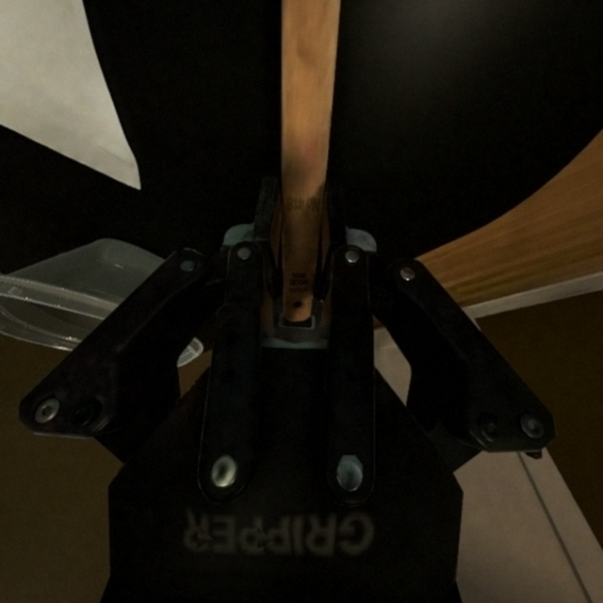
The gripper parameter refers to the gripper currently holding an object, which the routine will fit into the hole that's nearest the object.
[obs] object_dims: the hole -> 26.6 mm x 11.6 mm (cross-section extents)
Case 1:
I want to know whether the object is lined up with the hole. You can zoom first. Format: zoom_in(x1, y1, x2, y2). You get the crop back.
zoom_in(240, 230, 360, 350)
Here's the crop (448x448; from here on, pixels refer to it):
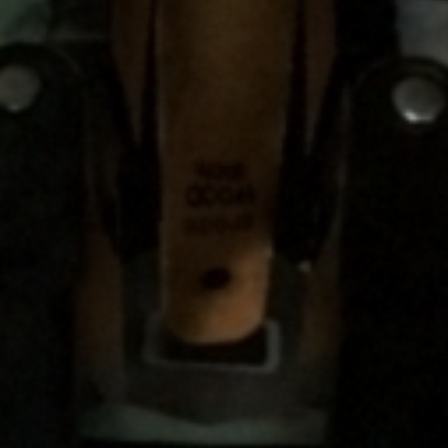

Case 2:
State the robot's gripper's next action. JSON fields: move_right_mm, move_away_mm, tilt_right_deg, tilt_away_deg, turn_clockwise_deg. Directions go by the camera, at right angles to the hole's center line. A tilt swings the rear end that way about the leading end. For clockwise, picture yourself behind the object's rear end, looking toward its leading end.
{"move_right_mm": 0.0, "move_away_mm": 0.0, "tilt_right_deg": -1, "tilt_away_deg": -12, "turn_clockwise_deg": 12}

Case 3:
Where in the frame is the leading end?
(212, 334)

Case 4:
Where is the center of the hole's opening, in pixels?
(212, 341)

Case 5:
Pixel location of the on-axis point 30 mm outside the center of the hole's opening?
(214, 268)

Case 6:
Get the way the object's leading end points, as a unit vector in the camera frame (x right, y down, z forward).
[-0.05, 0.72, 0.69]

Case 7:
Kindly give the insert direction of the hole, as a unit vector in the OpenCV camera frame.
[-0.04, 0.56, 0.83]

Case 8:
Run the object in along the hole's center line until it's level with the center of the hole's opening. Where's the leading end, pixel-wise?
(211, 341)

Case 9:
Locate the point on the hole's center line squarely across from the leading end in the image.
(212, 334)

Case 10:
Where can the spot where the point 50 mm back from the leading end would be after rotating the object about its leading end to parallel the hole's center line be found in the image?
(216, 189)
